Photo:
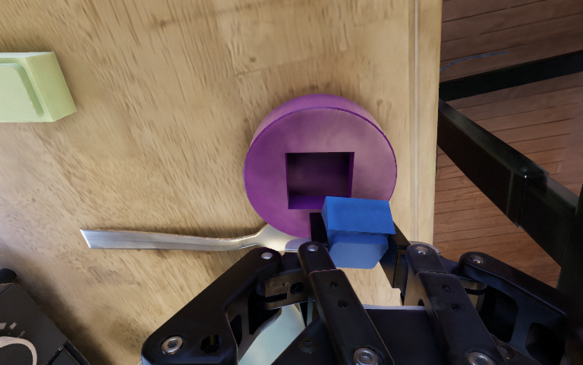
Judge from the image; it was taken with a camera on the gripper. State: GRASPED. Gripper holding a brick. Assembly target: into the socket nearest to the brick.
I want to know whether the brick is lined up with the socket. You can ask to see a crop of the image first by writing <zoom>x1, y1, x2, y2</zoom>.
<zoom>220, 100, 450, 330</zoom>
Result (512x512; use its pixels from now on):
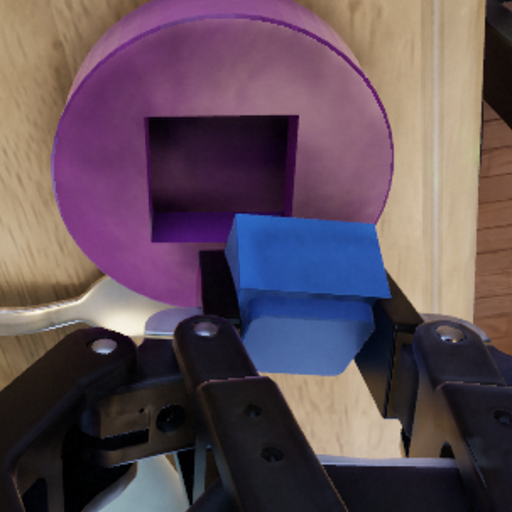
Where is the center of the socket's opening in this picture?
(220, 182)
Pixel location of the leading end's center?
(289, 257)
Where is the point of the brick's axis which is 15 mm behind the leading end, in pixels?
(295, 312)
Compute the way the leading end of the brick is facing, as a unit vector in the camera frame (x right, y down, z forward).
[0.02, -0.77, 0.64]
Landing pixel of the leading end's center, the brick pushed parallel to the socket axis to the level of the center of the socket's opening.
(283, 231)
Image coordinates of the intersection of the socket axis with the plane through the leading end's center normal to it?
(223, 207)
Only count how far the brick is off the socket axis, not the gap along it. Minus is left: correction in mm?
-13.4 mm
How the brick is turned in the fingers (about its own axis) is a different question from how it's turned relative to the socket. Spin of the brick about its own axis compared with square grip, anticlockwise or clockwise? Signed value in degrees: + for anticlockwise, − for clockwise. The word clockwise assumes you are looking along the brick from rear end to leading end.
-5
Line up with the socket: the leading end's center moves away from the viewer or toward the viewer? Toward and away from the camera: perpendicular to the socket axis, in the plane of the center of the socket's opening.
toward
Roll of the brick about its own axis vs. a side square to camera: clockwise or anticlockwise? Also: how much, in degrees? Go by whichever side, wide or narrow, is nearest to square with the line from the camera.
17 deg clockwise
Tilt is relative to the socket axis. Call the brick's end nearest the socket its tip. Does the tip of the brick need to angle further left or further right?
Further left
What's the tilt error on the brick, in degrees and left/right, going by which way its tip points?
3° right
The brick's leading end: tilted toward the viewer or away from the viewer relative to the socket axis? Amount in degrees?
19 deg toward
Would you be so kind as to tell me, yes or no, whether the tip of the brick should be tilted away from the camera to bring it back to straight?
Yes
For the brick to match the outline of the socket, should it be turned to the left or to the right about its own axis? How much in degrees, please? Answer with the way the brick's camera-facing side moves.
8 deg left
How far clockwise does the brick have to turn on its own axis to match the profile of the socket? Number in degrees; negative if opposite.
-8
